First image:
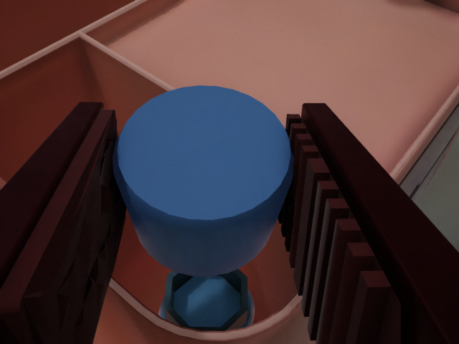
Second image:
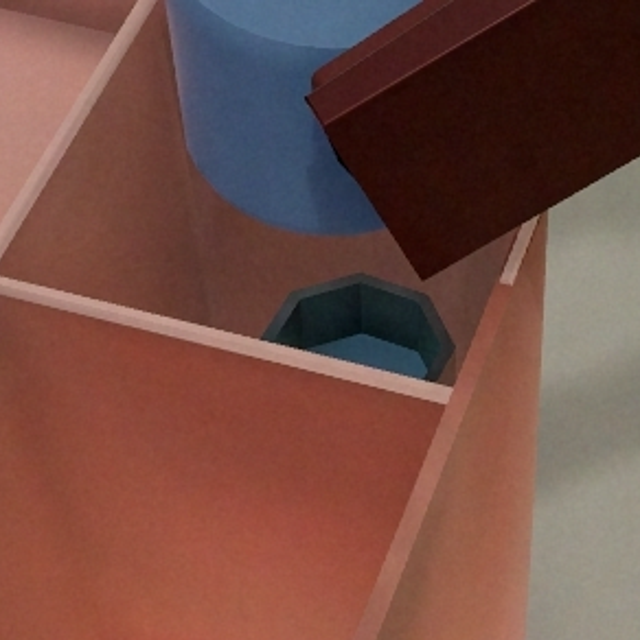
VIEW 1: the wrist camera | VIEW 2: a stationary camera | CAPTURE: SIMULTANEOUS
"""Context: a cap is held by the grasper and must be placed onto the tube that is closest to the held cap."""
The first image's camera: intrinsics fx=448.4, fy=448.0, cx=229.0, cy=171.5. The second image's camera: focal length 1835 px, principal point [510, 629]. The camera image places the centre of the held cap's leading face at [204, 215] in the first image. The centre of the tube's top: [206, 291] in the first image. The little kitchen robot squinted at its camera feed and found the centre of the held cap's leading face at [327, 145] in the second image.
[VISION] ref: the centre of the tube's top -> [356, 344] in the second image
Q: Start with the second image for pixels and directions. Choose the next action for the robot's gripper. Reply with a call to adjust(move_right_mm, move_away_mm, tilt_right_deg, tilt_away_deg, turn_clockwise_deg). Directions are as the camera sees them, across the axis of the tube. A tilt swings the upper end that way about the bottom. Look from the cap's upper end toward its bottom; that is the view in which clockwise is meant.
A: adjust(1.7, 0.8, -3, -2, 0)
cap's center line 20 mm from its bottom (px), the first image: [204, 149]
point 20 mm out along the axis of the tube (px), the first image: [205, 248]
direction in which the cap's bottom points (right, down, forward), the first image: [-0.05, 0.59, 0.81]
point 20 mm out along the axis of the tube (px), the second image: [349, 207]
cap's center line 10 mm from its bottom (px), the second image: [328, 56]
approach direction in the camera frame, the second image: [-0.04, 0.53, 0.85]
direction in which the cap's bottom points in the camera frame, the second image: [-0.09, 0.56, 0.82]
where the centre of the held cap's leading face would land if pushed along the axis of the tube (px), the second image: [341, 350]
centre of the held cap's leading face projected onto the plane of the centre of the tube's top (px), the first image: [206, 284]
